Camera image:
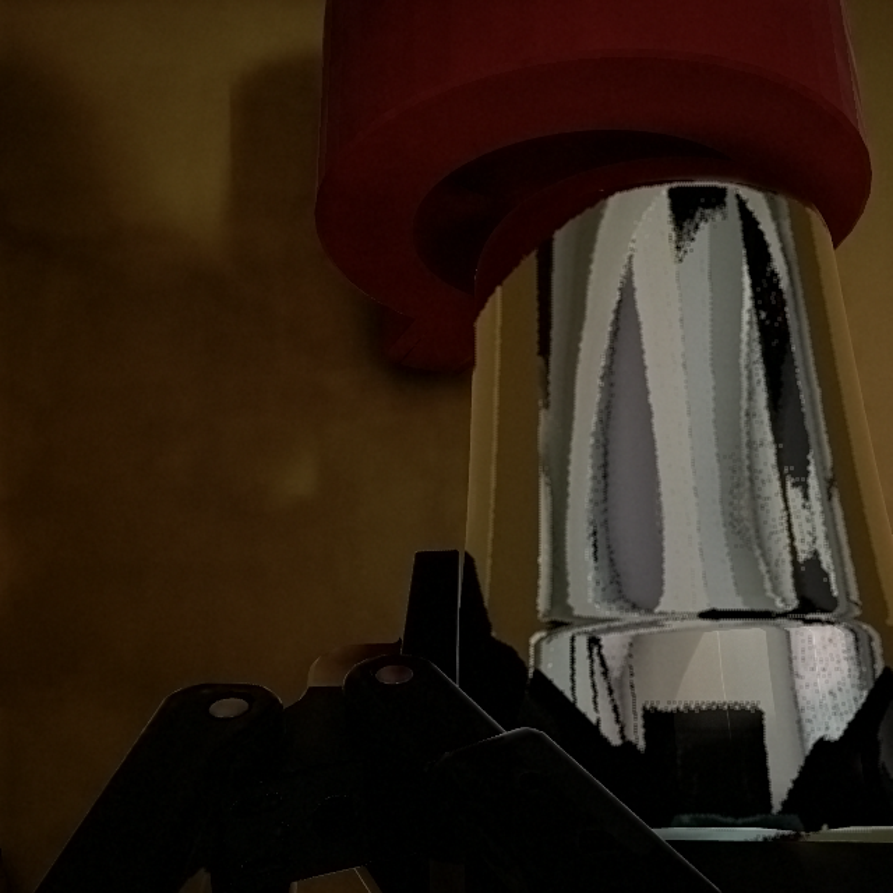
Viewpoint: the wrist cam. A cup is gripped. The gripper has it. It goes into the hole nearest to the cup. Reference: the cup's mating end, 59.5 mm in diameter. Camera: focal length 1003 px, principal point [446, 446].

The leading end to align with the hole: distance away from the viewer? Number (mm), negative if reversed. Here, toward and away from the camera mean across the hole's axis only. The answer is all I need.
2
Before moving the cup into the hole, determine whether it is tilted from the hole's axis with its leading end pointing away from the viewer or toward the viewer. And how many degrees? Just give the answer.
0°
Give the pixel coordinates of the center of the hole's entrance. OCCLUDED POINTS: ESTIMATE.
[584, 234]
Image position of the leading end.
[645, 242]
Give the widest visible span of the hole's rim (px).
353
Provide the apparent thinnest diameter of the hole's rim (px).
178
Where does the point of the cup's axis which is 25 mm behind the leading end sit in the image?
[655, 378]
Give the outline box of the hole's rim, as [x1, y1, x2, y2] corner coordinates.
[413, 130, 763, 310]
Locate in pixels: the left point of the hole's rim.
[415, 250]
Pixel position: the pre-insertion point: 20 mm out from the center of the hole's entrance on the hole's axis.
[589, 339]
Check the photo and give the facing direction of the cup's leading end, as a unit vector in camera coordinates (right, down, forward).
[-0.01, -0.95, 0.31]
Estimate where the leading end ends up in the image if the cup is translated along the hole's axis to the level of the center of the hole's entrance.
[643, 222]
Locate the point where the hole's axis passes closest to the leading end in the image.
[584, 254]
